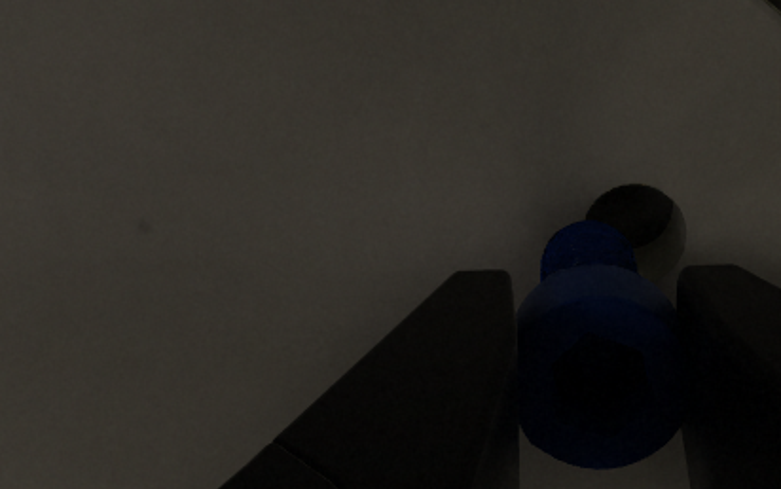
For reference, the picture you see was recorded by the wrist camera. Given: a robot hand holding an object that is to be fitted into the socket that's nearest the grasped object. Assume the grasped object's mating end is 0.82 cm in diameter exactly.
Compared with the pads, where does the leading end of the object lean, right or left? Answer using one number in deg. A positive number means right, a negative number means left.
3

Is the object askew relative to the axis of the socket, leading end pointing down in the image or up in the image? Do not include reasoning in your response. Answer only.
Up

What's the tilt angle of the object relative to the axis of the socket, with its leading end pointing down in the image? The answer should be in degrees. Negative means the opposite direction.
-4

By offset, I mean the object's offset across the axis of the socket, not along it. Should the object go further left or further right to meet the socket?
right

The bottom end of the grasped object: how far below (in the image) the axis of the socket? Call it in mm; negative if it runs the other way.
2.2

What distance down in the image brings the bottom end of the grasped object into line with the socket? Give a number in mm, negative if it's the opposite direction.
-2.2
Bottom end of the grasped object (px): (588, 263)
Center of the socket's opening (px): (634, 234)
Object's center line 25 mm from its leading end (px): (598, 368)
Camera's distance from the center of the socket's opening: 13.1 cm
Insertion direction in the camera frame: [0.09, -0.17, 0.98]
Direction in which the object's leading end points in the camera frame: [0.08, -0.24, 0.97]
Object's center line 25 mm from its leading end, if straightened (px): (595, 345)
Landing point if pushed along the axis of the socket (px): (587, 257)
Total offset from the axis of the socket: 4.6 mm
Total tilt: 4 degrees
